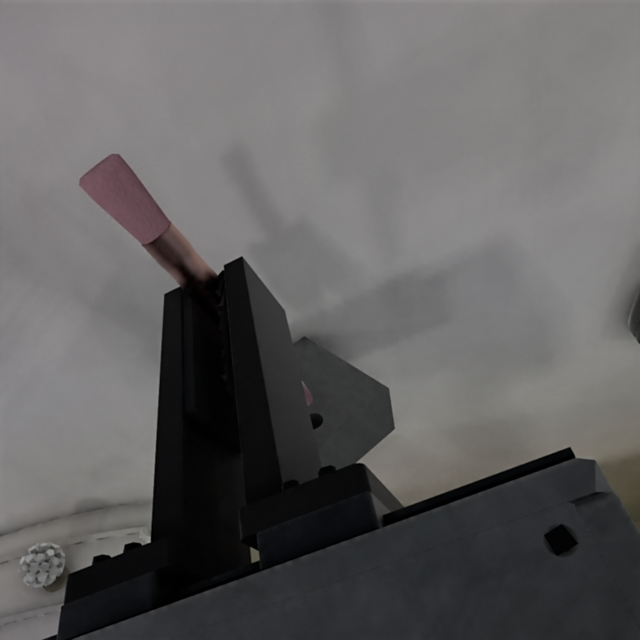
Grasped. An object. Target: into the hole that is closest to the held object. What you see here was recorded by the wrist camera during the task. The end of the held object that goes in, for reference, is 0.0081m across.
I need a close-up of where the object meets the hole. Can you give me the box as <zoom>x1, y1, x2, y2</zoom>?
<zoom>260, 350, 360, 450</zoom>
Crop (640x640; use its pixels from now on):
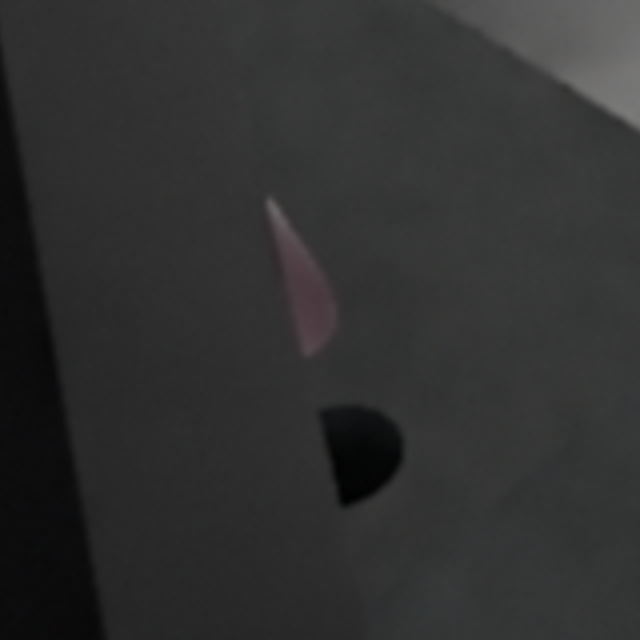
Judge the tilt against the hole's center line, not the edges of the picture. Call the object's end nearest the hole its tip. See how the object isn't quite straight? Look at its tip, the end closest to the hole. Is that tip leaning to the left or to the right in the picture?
Right
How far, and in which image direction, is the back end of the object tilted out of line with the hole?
16° to the left
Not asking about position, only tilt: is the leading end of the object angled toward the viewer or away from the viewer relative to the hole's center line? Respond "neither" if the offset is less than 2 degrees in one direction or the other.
away
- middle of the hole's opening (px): x=337, y=456
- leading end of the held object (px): x=309, y=332
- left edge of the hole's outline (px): x=270, y=475
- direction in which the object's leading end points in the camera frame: [0.41, 0.58, 0.70]
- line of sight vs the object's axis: 39 degrees
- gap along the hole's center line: 11.0 mm
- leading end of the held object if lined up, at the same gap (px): x=303, y=336
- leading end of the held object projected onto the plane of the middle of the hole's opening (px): x=343, y=452
